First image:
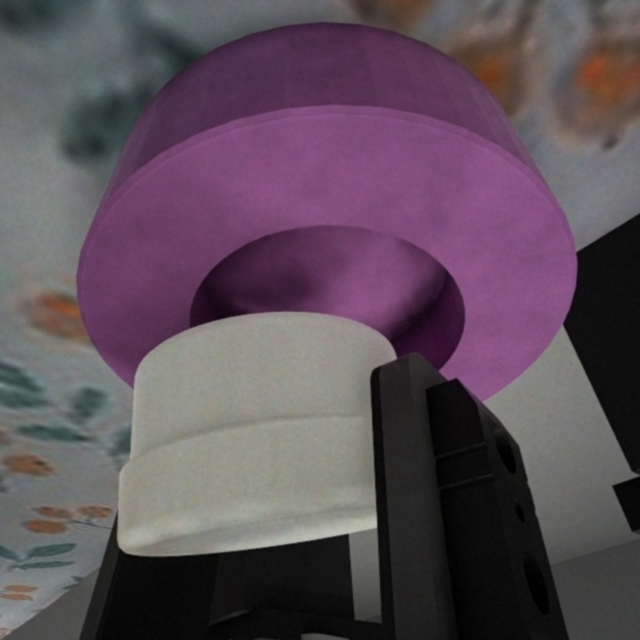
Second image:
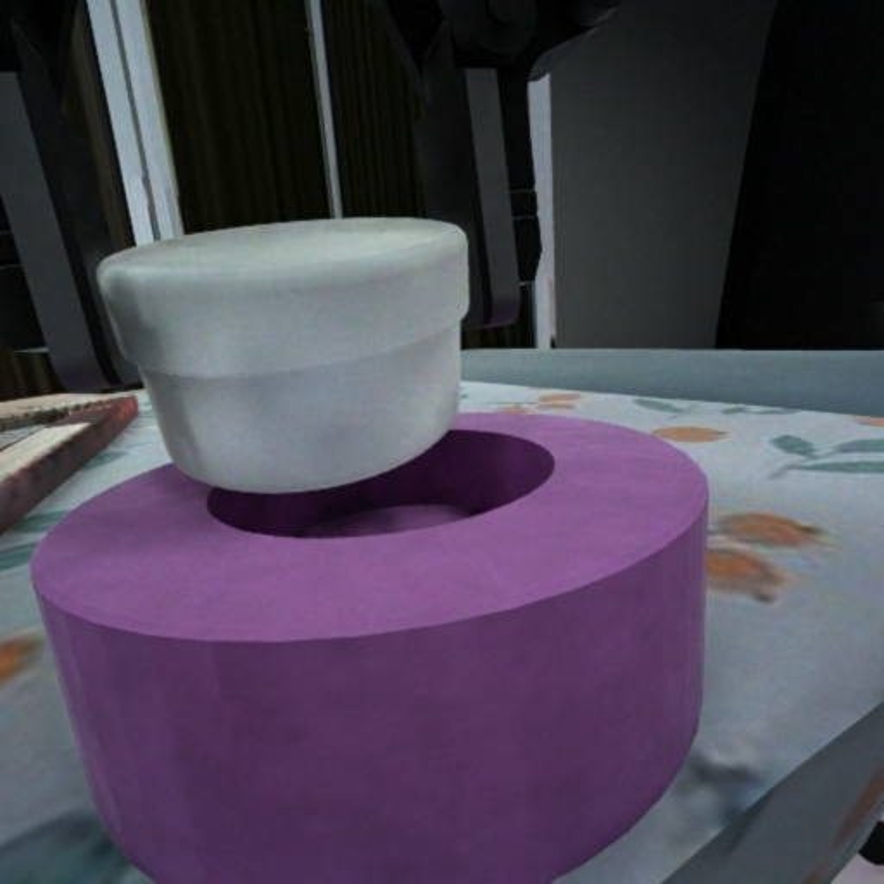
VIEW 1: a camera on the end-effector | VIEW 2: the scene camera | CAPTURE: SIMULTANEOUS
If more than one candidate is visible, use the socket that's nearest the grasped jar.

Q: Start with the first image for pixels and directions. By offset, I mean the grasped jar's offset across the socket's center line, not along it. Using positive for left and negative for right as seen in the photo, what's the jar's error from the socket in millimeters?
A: +12.1 mm
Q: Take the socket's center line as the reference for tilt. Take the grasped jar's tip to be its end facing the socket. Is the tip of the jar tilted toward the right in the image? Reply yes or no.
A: no
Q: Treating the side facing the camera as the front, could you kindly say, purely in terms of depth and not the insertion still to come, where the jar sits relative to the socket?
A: In front of it
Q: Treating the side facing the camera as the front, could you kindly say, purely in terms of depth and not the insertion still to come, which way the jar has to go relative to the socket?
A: Toward the back
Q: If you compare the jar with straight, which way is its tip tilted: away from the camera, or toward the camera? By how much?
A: Toward the camera, 13.4 degrees
